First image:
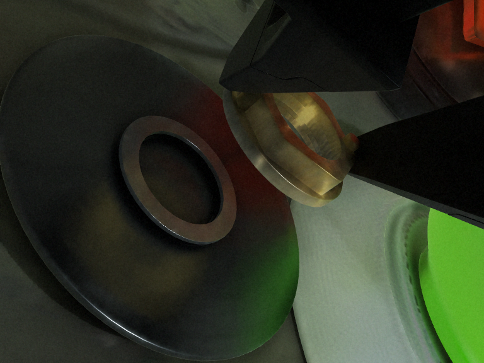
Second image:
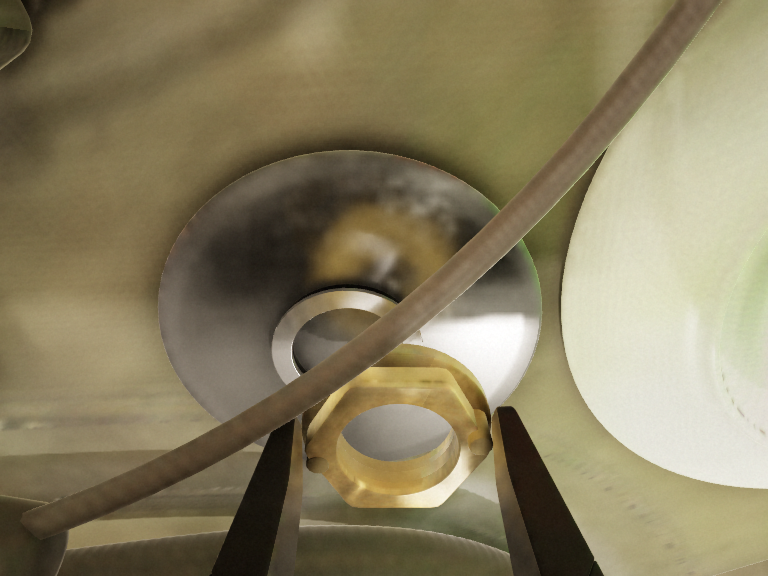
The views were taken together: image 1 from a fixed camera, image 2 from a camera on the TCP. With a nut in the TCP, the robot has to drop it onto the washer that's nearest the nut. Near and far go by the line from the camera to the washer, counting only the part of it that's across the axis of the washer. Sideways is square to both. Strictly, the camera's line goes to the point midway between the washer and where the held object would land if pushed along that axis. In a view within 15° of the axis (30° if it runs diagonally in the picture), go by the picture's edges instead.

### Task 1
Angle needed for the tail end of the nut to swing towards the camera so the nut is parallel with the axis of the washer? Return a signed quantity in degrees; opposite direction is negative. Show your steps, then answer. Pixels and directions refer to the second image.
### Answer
If it were straight, the nut would be seen about 46° from end-on
It's seen about 42° from end-on
Its tail end leans 46 - 42 = 4° nearer to the camera, so its leading end points further from the camera
Final answer: -4

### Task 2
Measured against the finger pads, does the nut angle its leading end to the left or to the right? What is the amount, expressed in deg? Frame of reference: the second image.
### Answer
1 degree left

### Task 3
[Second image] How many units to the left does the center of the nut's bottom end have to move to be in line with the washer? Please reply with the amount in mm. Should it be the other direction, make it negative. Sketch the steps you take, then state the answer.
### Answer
Leading end at (395, 419), washer at (348, 355)
Gap along the axis ≈ 29.4 mm
Pushed straight on, it lands at (390, 345)
Its miss has a component of 42.8 px to the right
Scale that way ≈ 3.4 px/mm
Offset = 42.8 / 3.4 = 12.6 mm
Final answer: 12.6

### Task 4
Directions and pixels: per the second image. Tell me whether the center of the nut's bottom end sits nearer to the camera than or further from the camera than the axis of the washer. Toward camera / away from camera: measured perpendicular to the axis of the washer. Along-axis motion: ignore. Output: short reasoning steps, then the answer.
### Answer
The second image: leading end at (395, 419), washer at (348, 355)
The first image: leading end at (280, 140), washer at (183, 176)
Let g be the gap along the axis, d the offset away from the second image's camera, and s the offset to the right in the second image
s ≈ 12.6 mm
In the second image it looks 15.5 mm out along the axis: 0.63 g + 0.77 d - 0.05 s = 15.5
In the first image it looks 28.8 mm out along the axis: 0.8 g - 0.53 d + 0.29 s = 28.8
Solving: g = 29.4 mm, d = -3.1 mm
Final answer: nearer
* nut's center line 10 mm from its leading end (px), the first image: (305, 120)
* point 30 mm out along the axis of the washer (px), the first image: (251, 123)
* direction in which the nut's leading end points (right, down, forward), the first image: [-0.67, 0.54, 0.51]
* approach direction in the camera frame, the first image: [-0.68, 0.49, 0.54]
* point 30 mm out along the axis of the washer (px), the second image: (345, 431)
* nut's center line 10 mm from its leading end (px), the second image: (397, 449)
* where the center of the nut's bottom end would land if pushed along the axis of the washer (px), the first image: (215, 188)
